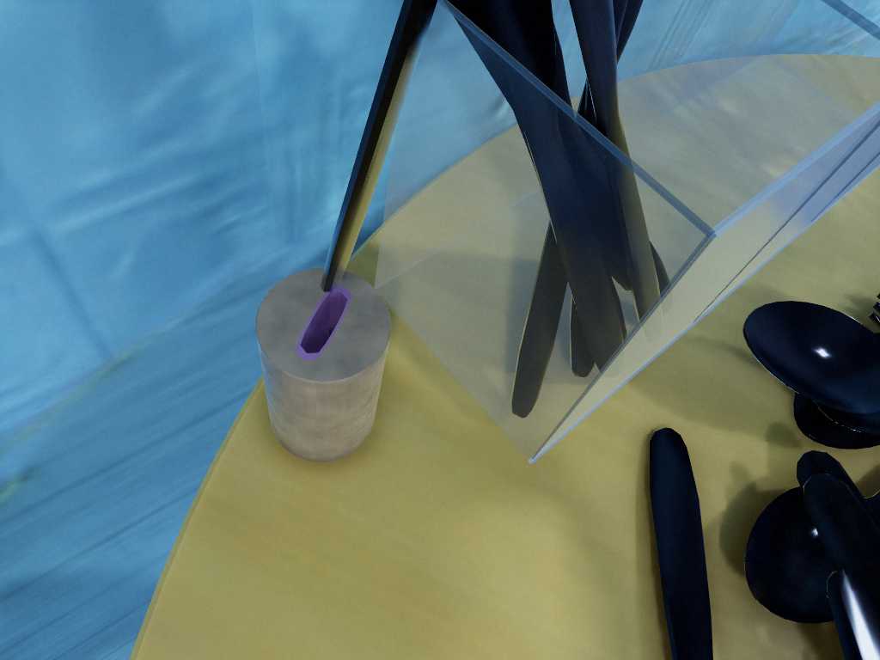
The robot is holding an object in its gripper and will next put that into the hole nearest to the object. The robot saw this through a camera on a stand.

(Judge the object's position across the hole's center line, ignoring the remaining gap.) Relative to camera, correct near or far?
Near

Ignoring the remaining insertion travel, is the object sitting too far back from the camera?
Yes.

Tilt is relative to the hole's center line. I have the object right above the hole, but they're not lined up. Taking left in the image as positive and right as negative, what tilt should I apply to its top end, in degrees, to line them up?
8°

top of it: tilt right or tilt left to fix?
left

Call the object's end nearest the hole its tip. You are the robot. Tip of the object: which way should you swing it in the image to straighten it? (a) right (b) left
a

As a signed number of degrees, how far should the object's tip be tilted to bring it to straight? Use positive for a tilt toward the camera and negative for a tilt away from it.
+3°

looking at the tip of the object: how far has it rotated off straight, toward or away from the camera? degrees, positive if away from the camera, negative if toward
+3°

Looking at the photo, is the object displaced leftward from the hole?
No
